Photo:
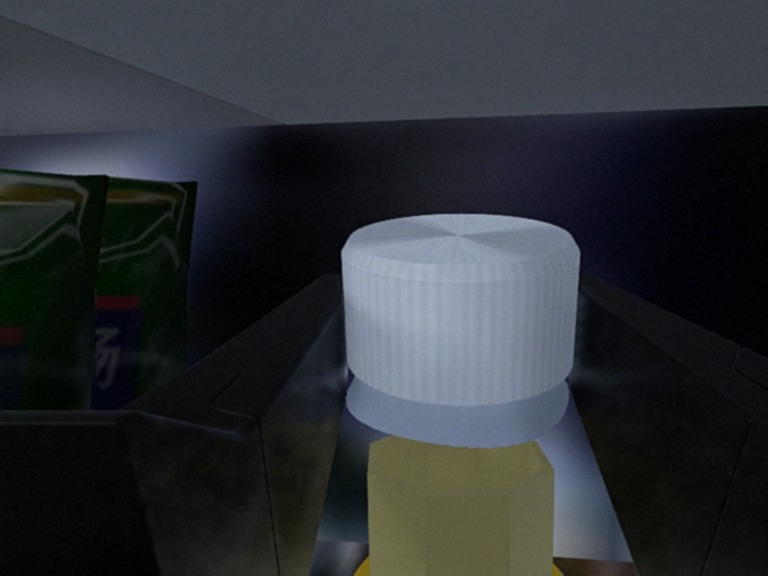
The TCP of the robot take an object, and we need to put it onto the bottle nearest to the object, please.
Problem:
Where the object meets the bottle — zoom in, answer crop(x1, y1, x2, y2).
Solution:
crop(290, 140, 670, 520)
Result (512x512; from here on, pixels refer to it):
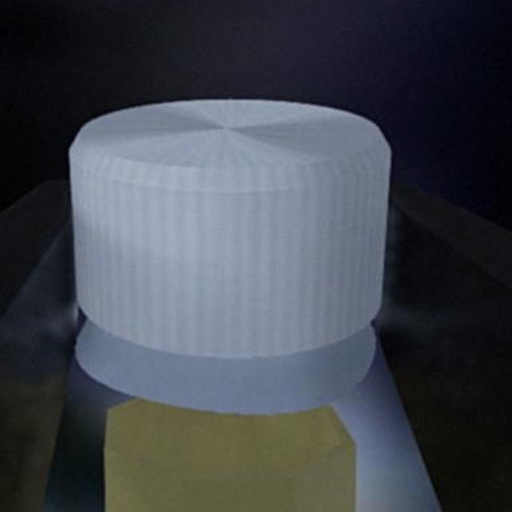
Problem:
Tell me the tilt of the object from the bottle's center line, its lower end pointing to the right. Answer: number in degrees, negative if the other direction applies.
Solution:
-0.5
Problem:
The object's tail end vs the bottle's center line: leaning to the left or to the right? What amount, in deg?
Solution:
Right, 0.5 deg
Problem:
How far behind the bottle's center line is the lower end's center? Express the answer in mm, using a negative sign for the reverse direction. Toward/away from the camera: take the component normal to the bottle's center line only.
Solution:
3.6
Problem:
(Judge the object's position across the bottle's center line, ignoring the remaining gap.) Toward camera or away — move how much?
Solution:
3.6 mm toward the camera.
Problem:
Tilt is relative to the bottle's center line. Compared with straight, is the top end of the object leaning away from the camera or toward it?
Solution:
Toward
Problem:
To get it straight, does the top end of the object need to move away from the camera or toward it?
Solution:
Away
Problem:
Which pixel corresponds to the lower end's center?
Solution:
[225, 334]
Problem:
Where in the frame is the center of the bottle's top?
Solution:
[225, 425]
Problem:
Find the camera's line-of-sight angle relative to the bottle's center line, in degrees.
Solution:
67.9 deg
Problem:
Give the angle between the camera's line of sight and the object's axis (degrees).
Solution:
63.4 deg
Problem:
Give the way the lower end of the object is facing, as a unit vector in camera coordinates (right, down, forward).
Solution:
[0.03, 0.95, 0.30]
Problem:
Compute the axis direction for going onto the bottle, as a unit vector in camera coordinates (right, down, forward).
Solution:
[0.02, 0.99, 0.13]
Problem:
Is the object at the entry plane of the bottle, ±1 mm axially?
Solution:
No
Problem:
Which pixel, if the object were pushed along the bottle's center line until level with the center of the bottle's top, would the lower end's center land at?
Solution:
[225, 414]
